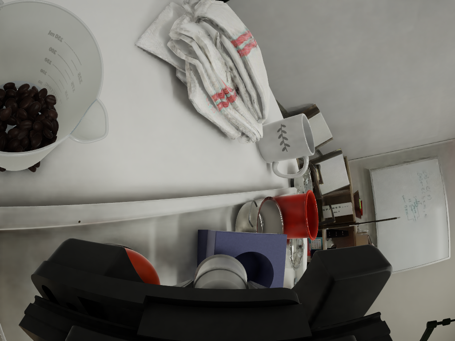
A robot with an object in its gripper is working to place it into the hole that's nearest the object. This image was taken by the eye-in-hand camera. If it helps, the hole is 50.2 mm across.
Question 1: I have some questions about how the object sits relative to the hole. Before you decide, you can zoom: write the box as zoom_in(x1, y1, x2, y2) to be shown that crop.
zoom_in(110, 141, 310, 341)
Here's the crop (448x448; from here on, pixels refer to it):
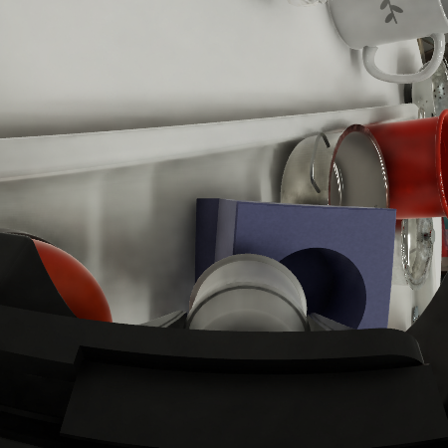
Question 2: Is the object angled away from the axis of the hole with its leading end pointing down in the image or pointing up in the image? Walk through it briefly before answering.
Leading end at [247, 309]
30 mm back along its center line: [247, 327]
If it were straight, that would be at [267, 329]
The difference has a component of 2.7 px up in the image
At about 2.71 px/mm, that's 2.7 / 2.71 = 1.0 mm
Its tail end leans asin(1.0 / 30) = 2° that way, so its leading end points down in the image
So: Down
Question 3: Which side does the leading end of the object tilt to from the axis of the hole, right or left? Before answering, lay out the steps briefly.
Leading end at [247, 309]
30 mm back along its center line: [247, 327]
If it were straight, that would be at [267, 329]
The difference has a component of 20.2 px left
At about 2.88 px/mm, that's 20.2 / 2.88 = 7.0 mm
Its tail end leans asin(7.0 / 30) = 13° that way, so its leading end points right
So: Right
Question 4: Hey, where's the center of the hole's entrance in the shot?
[313, 304]
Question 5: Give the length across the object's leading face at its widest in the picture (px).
116
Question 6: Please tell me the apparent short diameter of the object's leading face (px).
108
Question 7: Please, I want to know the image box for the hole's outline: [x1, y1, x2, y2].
[256, 247, 366, 358]
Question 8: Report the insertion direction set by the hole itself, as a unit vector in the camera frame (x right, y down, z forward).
[-0.25, 0.23, 0.94]
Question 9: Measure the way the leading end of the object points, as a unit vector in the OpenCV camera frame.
[-0.02, 0.27, 0.96]
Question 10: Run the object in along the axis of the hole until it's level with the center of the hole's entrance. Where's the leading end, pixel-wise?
[244, 305]
